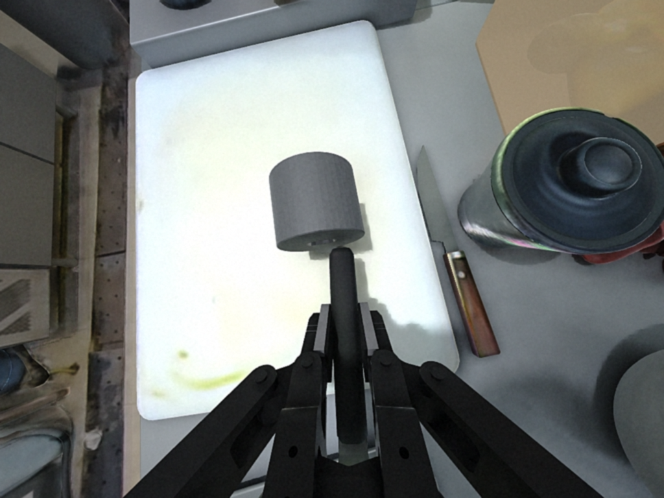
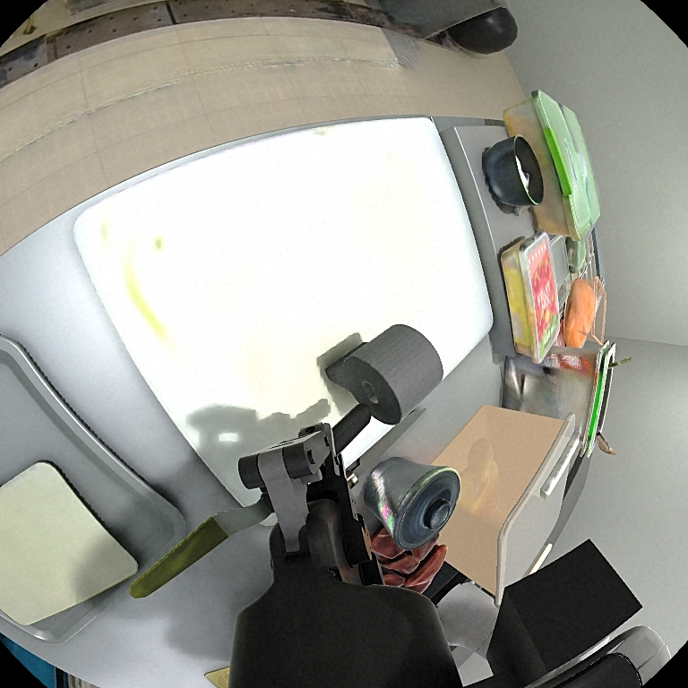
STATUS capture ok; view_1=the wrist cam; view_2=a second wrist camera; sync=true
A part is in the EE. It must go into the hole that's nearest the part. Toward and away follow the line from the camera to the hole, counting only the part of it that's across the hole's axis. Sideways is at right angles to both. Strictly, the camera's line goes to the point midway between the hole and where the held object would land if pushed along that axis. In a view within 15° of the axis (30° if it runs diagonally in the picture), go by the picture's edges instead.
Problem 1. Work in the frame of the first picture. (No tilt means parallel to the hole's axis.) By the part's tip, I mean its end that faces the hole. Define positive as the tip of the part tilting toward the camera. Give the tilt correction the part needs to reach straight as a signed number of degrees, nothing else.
15
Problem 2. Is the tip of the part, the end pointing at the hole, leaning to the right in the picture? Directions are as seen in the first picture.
Yes
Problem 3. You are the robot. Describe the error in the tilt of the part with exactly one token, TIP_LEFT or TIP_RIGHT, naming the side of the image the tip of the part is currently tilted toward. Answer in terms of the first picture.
TIP_RIGHT
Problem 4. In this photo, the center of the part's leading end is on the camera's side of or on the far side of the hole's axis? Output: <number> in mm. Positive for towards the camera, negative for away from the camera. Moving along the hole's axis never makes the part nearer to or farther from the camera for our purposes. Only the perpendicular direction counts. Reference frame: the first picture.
-2.2
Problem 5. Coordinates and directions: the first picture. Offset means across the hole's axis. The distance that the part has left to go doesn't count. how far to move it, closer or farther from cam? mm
closer, 2.2 mm
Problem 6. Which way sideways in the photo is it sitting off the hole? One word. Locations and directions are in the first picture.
right
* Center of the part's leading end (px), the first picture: [341, 248]
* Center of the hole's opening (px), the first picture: [321, 242]
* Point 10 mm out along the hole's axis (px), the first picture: [323, 256]
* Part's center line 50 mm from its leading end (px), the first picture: [345, 325]
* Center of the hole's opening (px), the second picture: [370, 392]
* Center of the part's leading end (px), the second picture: [367, 409]
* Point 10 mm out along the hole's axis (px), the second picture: [360, 400]
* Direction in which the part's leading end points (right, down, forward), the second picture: [0.60, -0.43, 0.67]
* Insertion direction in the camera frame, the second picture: [0.74, -0.50, 0.44]
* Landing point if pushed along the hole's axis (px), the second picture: [373, 404]
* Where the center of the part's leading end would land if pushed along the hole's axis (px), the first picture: [339, 240]
